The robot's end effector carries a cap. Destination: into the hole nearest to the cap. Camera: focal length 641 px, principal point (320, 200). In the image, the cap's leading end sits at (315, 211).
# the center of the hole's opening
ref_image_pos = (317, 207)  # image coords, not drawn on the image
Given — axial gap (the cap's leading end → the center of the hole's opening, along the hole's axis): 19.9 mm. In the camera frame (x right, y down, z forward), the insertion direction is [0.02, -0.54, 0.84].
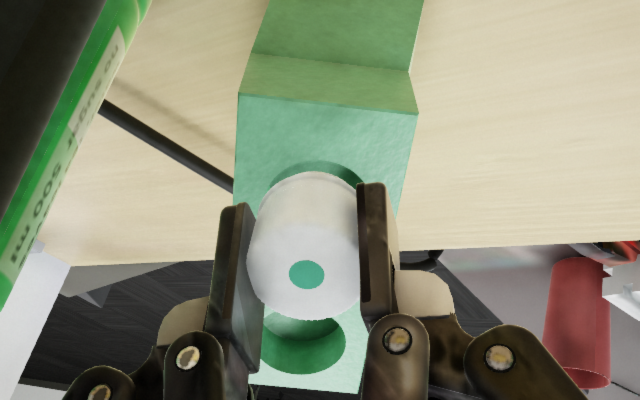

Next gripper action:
Tilt the cap's tail end 3 degrees right and 2 degrees farther from the camera, pivoting on its leading end. Shift the cap 11.7 mm farther from the camera. Then guide it straight in.

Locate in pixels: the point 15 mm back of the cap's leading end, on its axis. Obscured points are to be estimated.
(311, 242)

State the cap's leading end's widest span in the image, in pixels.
92

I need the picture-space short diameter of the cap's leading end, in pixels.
78

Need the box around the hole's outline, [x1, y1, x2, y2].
[263, 160, 371, 250]

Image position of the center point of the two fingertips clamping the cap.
(309, 214)

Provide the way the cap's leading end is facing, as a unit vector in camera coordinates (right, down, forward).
[0.07, -0.51, 0.86]

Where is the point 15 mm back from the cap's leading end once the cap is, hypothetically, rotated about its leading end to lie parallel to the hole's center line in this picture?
(314, 244)

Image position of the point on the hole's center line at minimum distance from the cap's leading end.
(316, 245)

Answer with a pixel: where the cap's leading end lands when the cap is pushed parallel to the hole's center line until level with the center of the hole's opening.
(317, 175)
